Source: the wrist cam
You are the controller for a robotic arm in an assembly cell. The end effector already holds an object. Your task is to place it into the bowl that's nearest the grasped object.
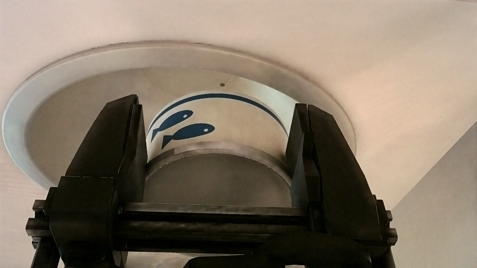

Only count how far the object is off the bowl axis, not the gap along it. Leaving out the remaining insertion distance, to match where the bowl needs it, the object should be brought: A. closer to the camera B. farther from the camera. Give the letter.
B
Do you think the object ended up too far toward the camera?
Yes
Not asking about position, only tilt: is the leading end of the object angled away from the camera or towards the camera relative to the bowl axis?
away
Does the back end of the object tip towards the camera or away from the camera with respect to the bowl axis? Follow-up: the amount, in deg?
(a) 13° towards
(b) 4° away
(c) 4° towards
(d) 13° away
a
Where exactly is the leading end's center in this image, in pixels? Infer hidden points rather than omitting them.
x=218, y=148
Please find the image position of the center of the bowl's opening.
x=183, y=166
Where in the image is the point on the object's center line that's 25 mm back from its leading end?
x=216, y=195
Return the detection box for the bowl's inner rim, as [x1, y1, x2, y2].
[27, 68, 333, 223]
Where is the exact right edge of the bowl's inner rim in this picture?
x=328, y=173
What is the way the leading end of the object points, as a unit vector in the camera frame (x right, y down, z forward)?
[-0.01, -0.69, 0.72]
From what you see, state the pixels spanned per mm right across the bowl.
2.1
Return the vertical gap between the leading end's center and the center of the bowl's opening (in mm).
8.6 mm
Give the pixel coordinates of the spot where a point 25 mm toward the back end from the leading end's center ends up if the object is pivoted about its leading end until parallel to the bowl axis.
x=216, y=203
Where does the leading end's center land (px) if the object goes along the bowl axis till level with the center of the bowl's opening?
x=218, y=131
